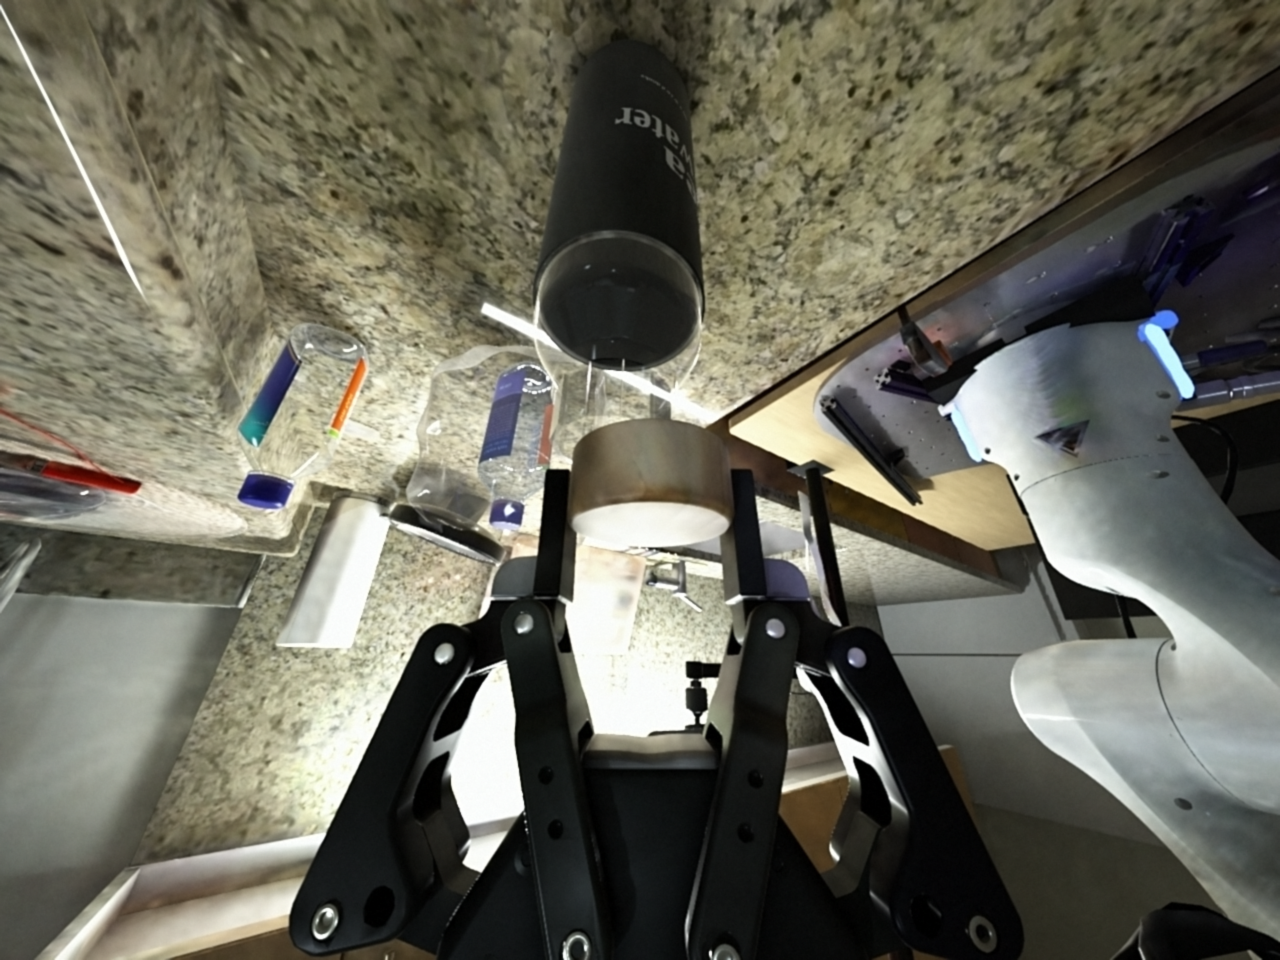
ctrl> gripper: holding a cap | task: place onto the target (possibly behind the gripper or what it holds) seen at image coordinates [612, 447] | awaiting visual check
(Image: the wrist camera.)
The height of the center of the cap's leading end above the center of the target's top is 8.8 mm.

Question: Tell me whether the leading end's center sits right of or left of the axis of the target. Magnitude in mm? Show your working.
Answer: Leading end at (650, 459), target at (612, 447)
Gap along the axis ≈ 8.8 mm
Pushed straight on, it lands at (650, 435)
Its miss has a component of 37.7 px right
Scale that way ≈ 2.92 px/mm
Offset = 37.7 / 2.92 = 12.9 mm
Answer: Right, 12.9 mm
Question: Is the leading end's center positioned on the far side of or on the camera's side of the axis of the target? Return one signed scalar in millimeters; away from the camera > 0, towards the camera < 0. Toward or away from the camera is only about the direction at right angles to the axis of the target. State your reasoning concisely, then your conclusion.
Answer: Leading end at (650, 459), target at (612, 447)
Gap along the axis ≈ 8.8 mm
Pushed straight on, it lands at (650, 435)
Its miss has a component of 12.9 px towards the camera
Scale that way ≈ 1.51 px/mm
Offset = 12.9 / 1.51 = 8.5 mm
Answer: -8.5
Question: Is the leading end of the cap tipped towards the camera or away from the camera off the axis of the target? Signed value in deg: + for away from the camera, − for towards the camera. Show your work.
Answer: If it were straight, the cap would be seen about 62° from end-on
It's seen about 63° from end-on
Its tail end leans 63 - 62 = 1° away from the camera, so its leading end points towards the camera
Answer: -1
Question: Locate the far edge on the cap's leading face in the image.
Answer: (646, 488)
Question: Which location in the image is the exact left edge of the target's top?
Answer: (550, 445)
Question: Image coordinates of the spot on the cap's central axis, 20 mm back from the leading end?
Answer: (650, 518)
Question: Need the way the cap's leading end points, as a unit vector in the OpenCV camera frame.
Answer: [0.01, -0.92, 0.40]
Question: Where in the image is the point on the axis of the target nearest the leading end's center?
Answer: (610, 469)
